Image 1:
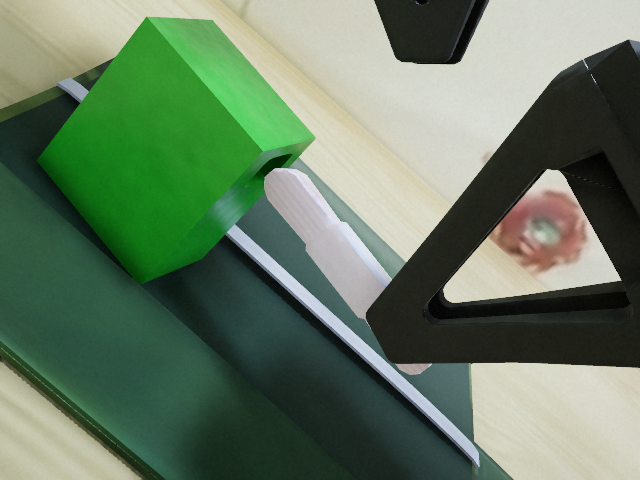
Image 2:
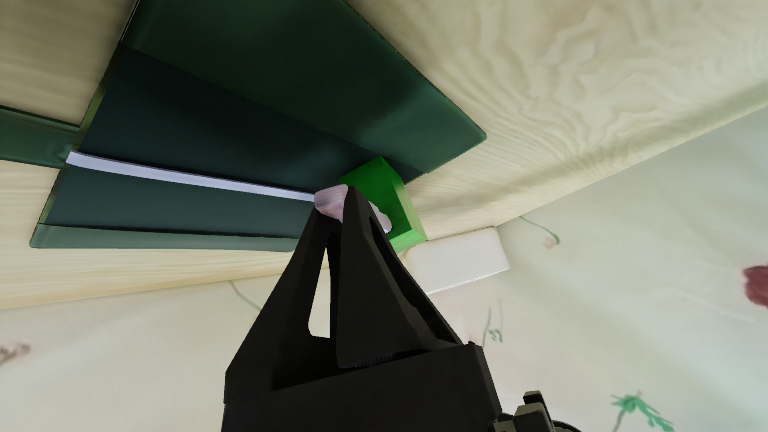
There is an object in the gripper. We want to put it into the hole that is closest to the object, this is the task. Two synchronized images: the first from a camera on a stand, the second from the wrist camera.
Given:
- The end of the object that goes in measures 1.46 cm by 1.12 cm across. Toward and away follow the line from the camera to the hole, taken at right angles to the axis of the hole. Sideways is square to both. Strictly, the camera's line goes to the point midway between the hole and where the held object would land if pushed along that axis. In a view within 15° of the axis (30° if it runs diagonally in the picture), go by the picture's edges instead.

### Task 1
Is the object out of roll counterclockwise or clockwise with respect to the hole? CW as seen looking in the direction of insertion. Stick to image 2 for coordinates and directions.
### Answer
clockwise
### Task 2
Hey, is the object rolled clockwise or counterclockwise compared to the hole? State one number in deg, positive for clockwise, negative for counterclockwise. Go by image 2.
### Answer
13
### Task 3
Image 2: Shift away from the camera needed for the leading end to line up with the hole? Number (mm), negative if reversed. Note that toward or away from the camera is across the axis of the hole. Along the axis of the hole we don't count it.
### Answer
2.2
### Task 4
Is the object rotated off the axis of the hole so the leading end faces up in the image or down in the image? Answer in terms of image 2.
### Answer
down
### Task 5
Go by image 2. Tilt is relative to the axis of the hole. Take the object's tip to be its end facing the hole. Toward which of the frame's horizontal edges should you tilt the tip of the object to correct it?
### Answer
Toward the top edge
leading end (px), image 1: [276, 173]
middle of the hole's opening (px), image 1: [268, 170]
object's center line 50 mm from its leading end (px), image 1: [395, 324]
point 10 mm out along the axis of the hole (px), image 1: [293, 198]
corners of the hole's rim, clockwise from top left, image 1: [269, 158], [295, 152], [268, 181], [241, 189]
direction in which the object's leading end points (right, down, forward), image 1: [-0.61, -0.78, 0.12]
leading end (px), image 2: [381, 227]
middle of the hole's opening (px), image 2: [380, 226]
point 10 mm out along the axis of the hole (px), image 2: [374, 223]
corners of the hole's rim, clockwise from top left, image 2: [366, 223], [387, 212], [394, 229], [372, 240]
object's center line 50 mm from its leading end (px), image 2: [342, 204]
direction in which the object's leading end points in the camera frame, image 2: [0.35, 0.24, 0.91]
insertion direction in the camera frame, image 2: [0.34, 0.20, 0.92]
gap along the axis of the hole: 2.4 mm
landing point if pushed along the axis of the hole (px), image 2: [382, 228]
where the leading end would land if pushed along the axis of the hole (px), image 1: [270, 166]
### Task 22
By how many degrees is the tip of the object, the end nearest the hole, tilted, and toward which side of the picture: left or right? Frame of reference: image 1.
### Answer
3° to the right
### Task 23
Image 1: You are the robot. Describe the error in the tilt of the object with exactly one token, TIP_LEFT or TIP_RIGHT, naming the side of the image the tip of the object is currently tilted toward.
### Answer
TIP_RIGHT
